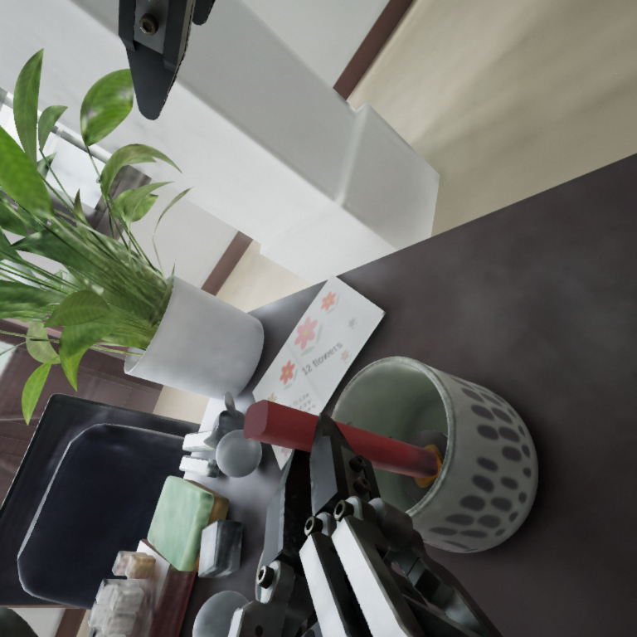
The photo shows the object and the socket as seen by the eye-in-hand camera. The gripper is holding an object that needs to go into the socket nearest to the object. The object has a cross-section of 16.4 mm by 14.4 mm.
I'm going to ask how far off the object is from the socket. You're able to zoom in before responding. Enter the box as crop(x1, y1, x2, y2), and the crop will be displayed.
crop(350, 370, 510, 530)
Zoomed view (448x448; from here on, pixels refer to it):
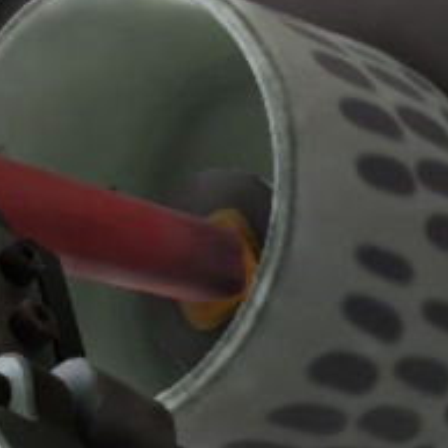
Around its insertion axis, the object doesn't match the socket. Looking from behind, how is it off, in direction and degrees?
Clockwise by 20.3°
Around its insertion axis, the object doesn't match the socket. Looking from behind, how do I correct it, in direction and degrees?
Counter-clockwise by 20.3°
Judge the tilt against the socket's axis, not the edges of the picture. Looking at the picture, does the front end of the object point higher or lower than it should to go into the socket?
higher
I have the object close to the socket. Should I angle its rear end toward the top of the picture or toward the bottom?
Top
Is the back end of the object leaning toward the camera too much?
Yes
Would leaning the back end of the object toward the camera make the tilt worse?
Yes
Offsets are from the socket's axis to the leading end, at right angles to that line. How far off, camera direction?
5.8 mm too close to the camera.
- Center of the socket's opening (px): (215, 267)
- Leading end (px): (210, 263)
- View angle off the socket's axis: 36.3 degrees
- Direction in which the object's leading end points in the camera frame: [0.73, 0.37, 0.57]
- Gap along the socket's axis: 0.0099 m
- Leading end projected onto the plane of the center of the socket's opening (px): (237, 272)
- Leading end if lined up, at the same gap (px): (187, 258)
